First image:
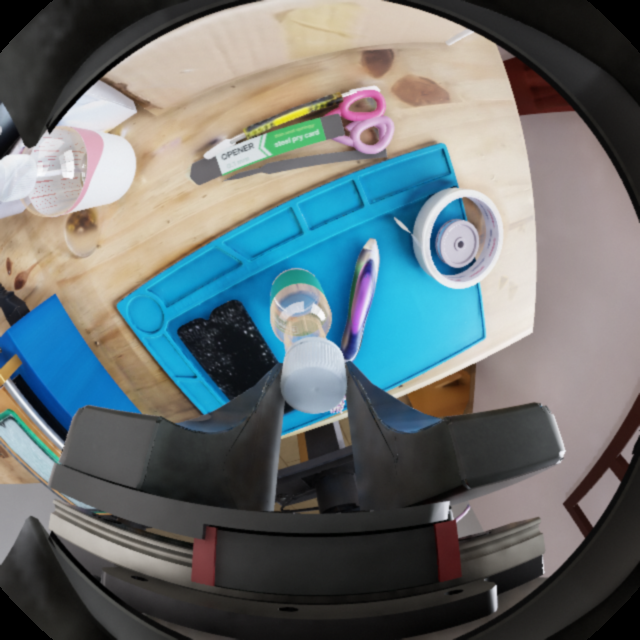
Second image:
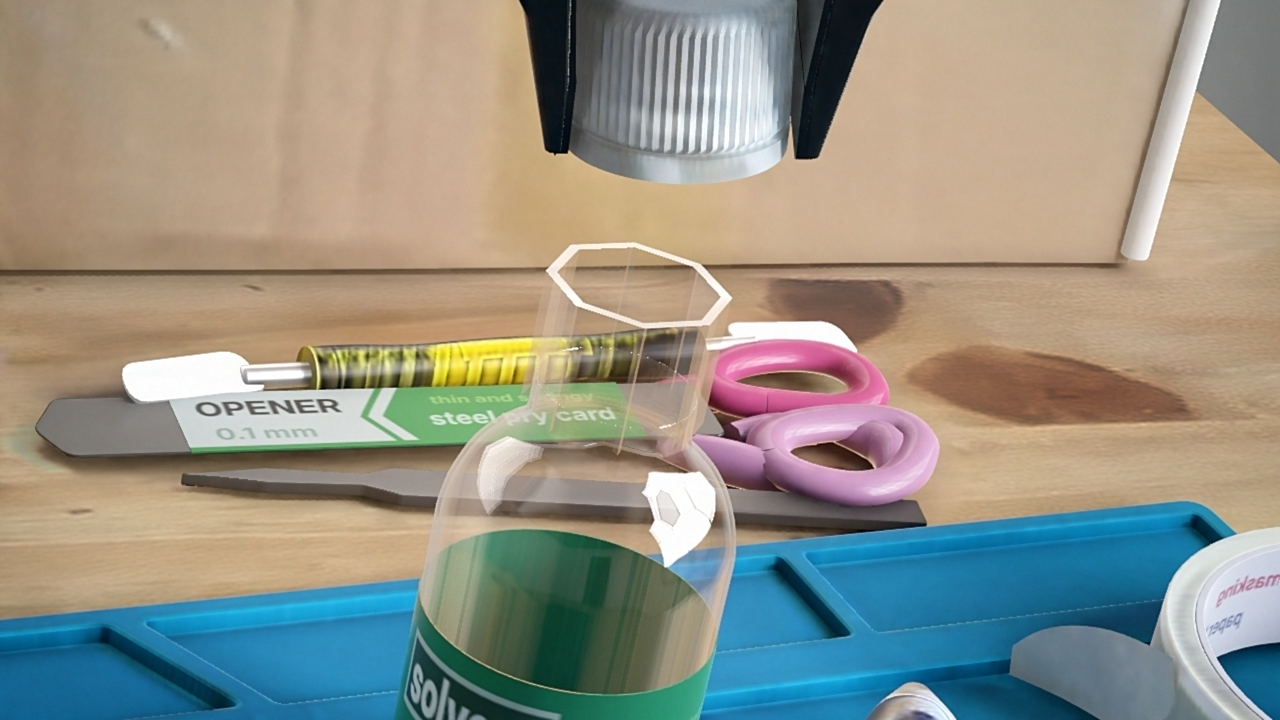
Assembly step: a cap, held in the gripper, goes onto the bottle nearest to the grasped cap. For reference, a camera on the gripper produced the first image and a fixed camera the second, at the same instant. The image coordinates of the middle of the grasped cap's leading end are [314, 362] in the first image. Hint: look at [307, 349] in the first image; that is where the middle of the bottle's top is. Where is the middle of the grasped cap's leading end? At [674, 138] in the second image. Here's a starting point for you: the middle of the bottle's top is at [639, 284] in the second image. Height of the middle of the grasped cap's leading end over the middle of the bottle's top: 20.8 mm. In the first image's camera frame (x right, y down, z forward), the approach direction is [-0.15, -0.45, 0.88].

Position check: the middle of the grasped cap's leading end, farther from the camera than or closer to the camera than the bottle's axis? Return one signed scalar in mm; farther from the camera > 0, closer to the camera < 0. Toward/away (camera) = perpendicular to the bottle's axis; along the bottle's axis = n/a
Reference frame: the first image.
-5
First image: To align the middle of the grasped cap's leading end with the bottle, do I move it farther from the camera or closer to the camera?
farther
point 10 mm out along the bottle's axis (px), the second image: [652, 221]
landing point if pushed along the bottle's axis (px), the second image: [646, 269]
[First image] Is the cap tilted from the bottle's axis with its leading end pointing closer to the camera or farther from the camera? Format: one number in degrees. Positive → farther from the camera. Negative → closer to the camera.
3
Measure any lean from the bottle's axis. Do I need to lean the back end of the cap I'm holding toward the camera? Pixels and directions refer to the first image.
No.
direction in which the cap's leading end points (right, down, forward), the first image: [-0.01, -0.43, 0.90]
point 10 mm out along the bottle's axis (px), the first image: [309, 359]
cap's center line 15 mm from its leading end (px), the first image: [313, 380]
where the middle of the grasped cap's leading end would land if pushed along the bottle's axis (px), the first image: [309, 342]
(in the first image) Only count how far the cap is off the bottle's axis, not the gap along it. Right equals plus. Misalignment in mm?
2 mm
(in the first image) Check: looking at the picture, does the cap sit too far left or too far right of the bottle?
Too far right
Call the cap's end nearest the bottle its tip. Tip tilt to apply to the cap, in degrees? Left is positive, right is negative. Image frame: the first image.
+8°
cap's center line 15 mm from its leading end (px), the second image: [680, 38]
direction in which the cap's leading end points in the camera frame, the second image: [-0.05, 0.89, 0.45]
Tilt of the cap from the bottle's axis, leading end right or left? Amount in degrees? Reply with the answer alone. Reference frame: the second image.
8° right
